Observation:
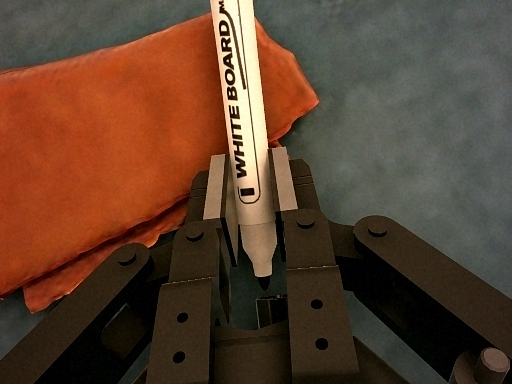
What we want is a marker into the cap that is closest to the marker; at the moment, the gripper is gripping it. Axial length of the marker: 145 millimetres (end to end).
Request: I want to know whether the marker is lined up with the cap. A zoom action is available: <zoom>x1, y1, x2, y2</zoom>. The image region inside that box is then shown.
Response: <zoom>210, 200, 320, 310</zoom>
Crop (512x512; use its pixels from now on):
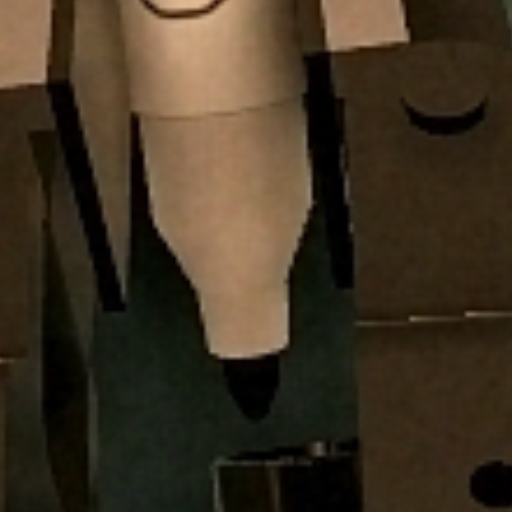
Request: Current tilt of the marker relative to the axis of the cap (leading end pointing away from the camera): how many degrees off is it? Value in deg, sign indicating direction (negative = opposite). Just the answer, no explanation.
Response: 16
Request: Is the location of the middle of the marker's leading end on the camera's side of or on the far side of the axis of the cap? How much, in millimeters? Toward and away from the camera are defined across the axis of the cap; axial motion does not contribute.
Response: Can't tell exactly from this view: somewhere between 0.0 mm and 20.0 mm to the far side. A closer look or another angle would help.
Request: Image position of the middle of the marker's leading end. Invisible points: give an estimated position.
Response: (256, 417)
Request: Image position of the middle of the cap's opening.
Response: (306, 450)
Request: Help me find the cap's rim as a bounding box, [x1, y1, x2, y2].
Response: [222, 438, 391, 462]
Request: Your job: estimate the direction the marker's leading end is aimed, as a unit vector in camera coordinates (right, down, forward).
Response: [0.12, 0.99, 0.09]
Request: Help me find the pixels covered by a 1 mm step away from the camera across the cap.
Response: 1.0
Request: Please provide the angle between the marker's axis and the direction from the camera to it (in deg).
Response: 71°
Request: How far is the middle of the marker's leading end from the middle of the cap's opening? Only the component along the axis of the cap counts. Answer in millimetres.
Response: 2.5 mm
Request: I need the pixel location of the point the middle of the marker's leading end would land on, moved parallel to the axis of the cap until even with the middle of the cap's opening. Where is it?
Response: (260, 449)
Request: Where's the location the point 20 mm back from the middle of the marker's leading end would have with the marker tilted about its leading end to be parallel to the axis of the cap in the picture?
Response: (227, 170)
